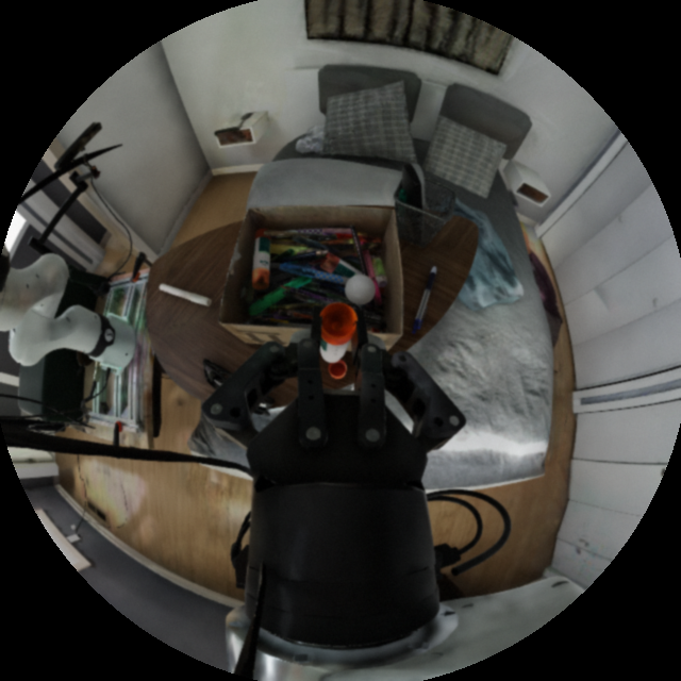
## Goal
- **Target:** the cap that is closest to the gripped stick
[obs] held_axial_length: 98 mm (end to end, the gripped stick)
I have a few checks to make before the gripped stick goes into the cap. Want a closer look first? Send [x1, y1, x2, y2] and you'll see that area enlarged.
[280, 300, 390, 410]
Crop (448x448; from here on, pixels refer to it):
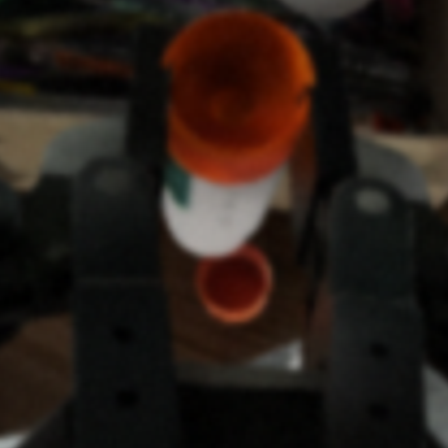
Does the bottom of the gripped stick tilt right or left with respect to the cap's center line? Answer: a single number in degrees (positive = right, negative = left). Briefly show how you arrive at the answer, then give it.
Bottom at [211, 211]
50 mm back along its center line: [221, 159]
If it were straight, that would be at [202, 161]
The difference has a component of 19.4 px right
At about 4.67 px/mm, that's 19.4 / 4.67 = 4.2 mm
Its top leans asin(4.2 / 50) = 5° that way, so its bottom points left
Answer: -5
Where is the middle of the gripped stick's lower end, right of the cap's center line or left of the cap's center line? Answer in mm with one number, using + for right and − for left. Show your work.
Bottom at [211, 211], cap at [233, 277]
Gap along the axis ≈ 91.2 mm
Pushed straight in, it lands at [220, 266]
Its miss has a component of 12.7 px left
Scale that way ≈ 2.82 px/mm
Offset = 12.7 / 2.82 = 4.5 mm
Answer: -4.5
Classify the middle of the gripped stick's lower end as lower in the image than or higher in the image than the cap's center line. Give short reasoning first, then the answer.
Bottom at [211, 211], cap at [233, 277]
Gap along the axis ≈ 91.2 mm
Pushed straight in, it lands at [220, 266]
Its miss has a component of 11.1 px up in the image
Scale that way ≈ 2.81 px/mm
Offset = 11.1 / 2.81 = 4.0 mm
Answer: Higher
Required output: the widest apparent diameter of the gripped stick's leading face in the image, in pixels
89 px
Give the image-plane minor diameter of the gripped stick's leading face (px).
87 px
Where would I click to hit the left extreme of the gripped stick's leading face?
[166, 210]
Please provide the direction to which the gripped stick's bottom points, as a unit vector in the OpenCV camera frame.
[-0.08, 0.27, 0.96]
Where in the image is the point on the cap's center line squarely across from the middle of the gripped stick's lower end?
[228, 226]
